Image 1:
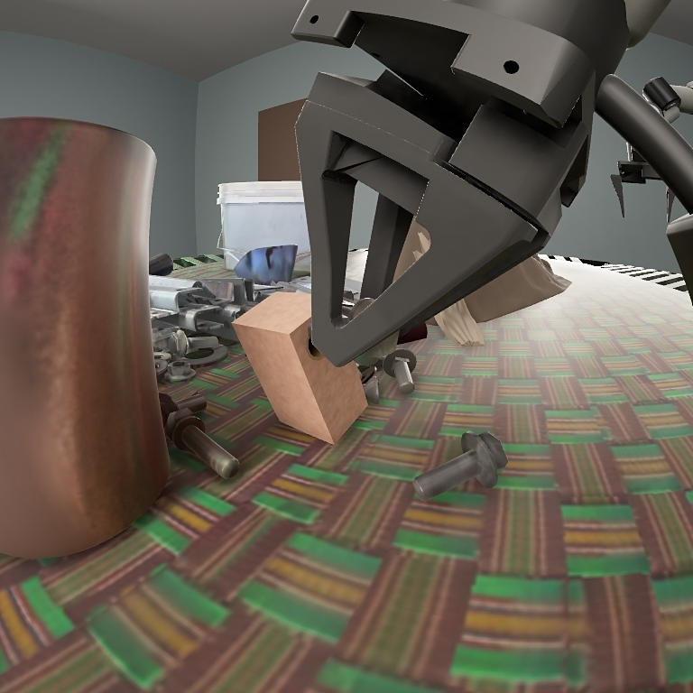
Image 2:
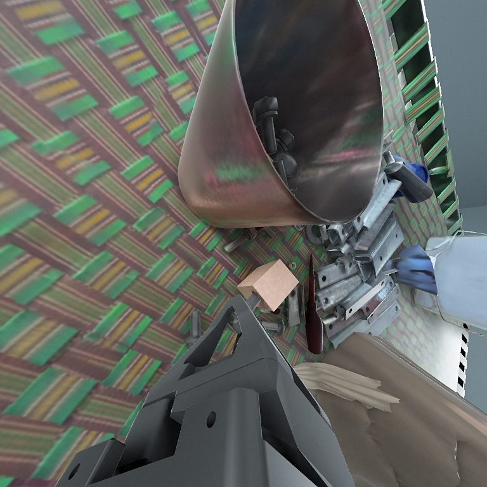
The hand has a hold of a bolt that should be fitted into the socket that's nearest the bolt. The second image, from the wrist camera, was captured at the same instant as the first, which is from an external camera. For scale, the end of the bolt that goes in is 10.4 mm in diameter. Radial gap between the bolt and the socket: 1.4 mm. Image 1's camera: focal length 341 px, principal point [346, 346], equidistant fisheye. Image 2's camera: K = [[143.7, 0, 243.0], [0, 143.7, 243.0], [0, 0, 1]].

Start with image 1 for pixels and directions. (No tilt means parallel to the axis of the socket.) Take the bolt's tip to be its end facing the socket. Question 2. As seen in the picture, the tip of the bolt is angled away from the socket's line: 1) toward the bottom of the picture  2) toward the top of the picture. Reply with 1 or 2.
1
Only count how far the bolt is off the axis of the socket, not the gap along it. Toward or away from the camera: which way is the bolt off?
Toward the camera
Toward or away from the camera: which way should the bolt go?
Away from the camera
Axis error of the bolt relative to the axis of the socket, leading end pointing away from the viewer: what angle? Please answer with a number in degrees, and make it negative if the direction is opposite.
2
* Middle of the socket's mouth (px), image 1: [319, 342]
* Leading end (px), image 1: [314, 329]
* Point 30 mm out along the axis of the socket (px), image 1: [377, 354]
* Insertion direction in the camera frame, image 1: [-0.78, -0.15, 0.61]
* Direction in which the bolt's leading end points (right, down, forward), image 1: [-0.78, -0.06, 0.63]
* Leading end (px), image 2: [257, 296]
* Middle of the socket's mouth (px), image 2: [256, 295]
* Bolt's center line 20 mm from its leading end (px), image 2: [243, 312]
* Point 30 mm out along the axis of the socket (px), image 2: [234, 318]
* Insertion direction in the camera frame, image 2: [0.72, -0.56, 0.40]
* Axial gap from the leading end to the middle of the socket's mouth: 1.5 mm
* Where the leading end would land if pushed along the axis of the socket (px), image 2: [258, 295]
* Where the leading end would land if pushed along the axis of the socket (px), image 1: [312, 329]
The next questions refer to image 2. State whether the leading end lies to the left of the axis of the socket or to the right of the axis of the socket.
Right
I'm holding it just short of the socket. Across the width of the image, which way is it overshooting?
To the right.
